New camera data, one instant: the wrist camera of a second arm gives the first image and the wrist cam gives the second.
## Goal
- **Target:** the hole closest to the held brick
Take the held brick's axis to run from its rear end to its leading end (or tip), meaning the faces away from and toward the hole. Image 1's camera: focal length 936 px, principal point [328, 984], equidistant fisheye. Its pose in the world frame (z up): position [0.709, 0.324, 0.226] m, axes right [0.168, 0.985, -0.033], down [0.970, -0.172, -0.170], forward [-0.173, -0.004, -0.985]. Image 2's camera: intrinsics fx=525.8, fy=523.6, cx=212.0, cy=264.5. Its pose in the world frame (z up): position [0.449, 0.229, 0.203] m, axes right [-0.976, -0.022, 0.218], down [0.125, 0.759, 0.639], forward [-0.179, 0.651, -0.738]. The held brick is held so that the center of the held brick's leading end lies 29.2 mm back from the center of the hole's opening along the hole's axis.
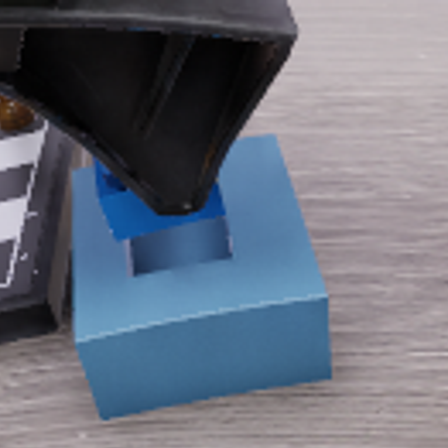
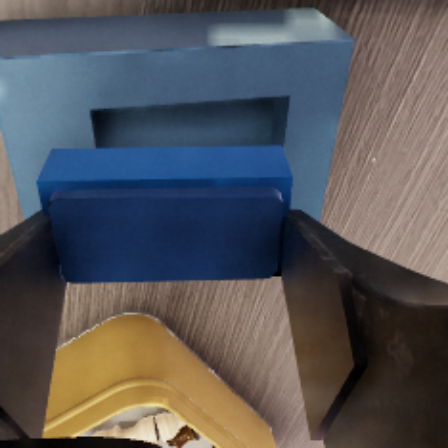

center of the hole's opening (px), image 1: [173, 216]
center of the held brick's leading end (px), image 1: [159, 164]
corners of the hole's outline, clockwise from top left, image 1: [120, 182], [214, 164], [234, 257], [127, 277]
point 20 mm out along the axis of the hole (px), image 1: [164, 169]
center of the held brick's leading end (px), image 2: [170, 197]
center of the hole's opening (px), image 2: [193, 149]
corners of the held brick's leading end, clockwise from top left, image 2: [50, 148], [282, 145], [273, 239], [69, 243]
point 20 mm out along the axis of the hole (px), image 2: [205, 179]
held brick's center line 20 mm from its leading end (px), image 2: [168, 234]
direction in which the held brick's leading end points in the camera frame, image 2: [-0.04, -0.59, 0.80]
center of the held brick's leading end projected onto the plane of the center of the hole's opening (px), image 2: [156, 150]
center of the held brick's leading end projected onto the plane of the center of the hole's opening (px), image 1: [173, 235]

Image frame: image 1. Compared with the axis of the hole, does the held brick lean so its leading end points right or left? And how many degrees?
right, 4°

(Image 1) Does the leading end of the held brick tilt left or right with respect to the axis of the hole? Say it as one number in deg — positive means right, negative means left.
4

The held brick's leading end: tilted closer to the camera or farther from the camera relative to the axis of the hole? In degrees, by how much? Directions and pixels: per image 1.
farther, 10°

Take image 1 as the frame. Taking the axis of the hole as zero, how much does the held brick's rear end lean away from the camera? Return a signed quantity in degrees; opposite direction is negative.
-10

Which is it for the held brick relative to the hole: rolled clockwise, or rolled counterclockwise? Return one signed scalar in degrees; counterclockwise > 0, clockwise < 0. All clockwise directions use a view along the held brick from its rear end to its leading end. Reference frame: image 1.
0

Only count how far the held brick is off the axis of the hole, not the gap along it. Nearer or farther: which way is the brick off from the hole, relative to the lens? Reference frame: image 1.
Nearer

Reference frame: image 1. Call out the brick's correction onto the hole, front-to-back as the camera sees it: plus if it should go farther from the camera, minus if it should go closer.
+13 mm

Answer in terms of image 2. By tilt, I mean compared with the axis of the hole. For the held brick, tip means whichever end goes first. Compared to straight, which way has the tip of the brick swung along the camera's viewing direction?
Away from the camera

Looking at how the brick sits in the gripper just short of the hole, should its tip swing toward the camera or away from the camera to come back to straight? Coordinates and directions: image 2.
Its tip should swing 7° toward the camera.
